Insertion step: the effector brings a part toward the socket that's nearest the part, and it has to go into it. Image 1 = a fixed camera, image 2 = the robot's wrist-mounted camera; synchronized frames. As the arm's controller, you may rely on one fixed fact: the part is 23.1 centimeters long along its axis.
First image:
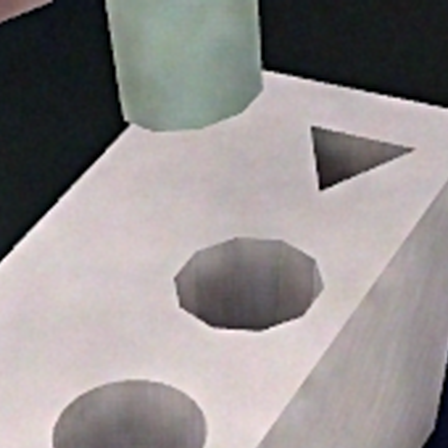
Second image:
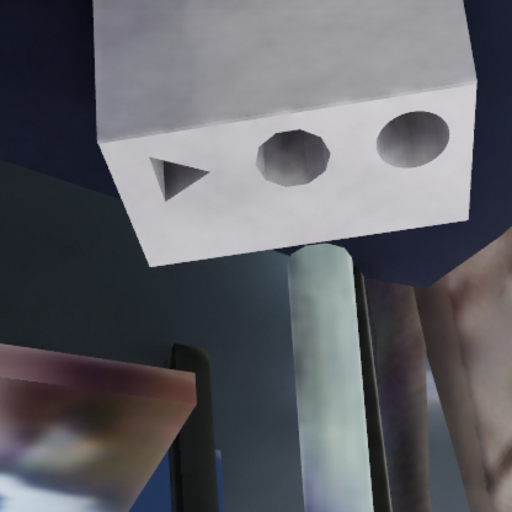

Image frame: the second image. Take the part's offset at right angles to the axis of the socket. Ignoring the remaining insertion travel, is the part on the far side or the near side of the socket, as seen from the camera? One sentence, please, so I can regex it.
It is on the far side.
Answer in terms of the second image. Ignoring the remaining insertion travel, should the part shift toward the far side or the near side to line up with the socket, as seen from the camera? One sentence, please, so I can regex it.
It should shift toward the near side.
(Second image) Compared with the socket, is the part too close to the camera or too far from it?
Too far
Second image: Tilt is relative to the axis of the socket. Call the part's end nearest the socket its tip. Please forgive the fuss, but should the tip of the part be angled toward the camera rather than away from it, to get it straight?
No
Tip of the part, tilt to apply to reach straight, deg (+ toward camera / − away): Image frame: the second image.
-7°
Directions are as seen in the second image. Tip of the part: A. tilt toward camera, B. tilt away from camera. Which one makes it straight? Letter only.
B
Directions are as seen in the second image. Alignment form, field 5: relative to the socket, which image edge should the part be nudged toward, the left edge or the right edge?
Left edge
